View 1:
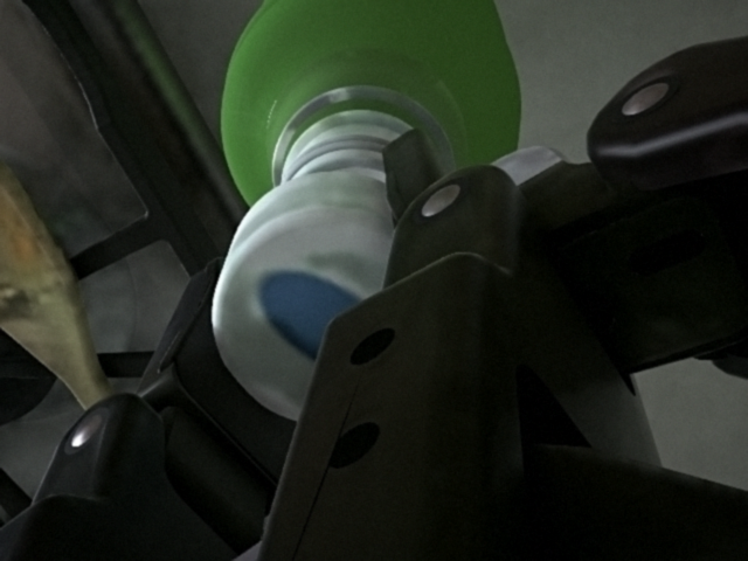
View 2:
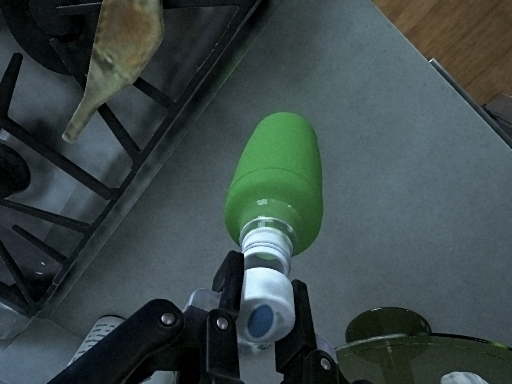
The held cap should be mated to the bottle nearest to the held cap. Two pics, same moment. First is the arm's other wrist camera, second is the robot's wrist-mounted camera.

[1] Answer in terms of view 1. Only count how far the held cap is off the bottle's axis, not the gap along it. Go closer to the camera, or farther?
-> Farther.
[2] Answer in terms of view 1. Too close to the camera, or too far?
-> Too close.
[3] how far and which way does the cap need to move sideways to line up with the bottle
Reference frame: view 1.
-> 2 mm right
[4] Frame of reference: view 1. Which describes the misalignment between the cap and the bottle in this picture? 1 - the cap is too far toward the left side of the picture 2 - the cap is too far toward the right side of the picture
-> 1
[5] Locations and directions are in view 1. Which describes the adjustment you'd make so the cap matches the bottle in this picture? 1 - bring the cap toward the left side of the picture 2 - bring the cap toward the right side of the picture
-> 2
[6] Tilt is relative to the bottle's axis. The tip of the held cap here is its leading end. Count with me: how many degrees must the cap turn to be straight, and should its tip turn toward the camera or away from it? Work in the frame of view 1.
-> 6 degrees, toward the camera.
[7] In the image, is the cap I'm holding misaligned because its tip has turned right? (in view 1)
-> No
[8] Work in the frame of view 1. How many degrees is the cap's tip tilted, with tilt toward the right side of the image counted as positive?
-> -2°
